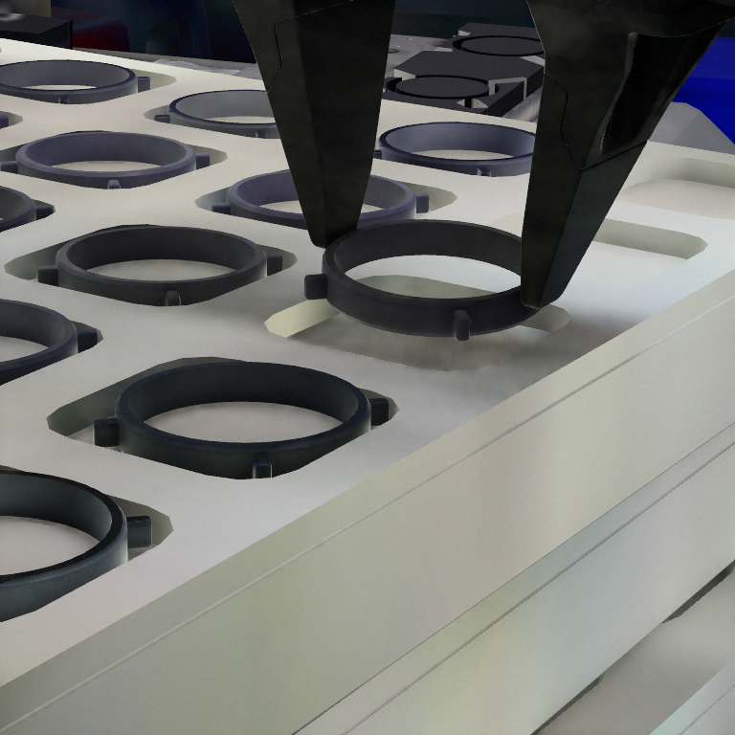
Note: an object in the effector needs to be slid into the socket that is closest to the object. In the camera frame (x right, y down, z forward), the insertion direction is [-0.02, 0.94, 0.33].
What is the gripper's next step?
Tilt the object's upper end 5° away from the viewer, pivoting on its lower end. Shift the object 2.8 mm to the left. Then slide it straight in.
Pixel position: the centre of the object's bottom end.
(434, 292)
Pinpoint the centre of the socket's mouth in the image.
(420, 320)
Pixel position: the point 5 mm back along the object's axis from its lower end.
(435, 270)
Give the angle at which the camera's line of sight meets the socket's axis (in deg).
72
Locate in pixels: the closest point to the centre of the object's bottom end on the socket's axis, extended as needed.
(420, 294)
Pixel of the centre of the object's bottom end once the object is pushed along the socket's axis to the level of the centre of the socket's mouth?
(433, 318)
